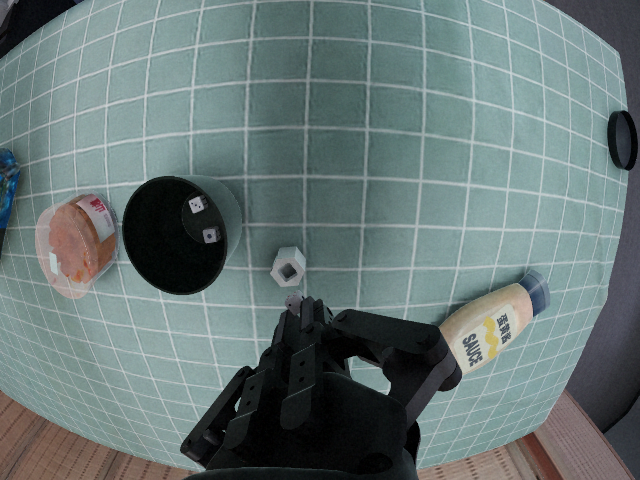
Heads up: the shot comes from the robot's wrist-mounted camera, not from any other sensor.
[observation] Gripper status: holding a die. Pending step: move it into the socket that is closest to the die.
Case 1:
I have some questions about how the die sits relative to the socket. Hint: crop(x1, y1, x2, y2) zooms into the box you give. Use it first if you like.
crop(260, 240, 360, 340)
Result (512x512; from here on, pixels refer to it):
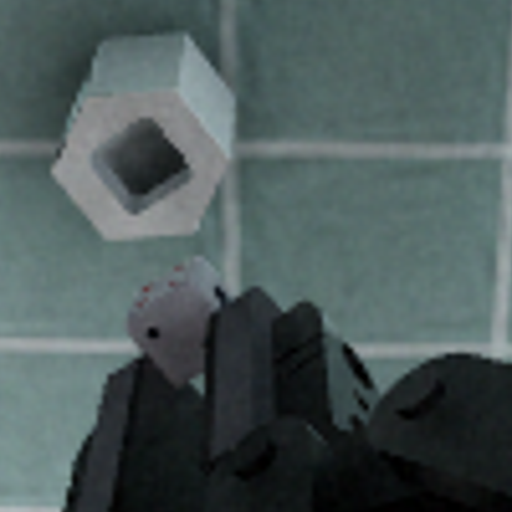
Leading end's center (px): (190, 303)
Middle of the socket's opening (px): (140, 166)
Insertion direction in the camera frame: [-0.03, -0.27, 0.96]
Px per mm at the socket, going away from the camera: 6.3
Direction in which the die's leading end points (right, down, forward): [0.03, -0.19, 0.98]
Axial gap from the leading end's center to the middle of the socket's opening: 28 mm
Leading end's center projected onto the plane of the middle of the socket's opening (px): (198, 214)
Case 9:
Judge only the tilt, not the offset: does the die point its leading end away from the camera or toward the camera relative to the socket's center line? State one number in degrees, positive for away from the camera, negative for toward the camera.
5
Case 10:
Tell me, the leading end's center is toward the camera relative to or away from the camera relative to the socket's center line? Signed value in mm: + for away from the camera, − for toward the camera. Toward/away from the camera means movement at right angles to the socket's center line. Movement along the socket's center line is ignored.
6
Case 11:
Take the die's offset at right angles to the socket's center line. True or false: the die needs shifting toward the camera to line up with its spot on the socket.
True
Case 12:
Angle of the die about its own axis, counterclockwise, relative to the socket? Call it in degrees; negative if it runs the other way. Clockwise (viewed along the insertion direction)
-1
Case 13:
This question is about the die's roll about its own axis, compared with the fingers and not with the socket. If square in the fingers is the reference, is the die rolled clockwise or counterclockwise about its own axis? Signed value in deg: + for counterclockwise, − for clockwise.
-1
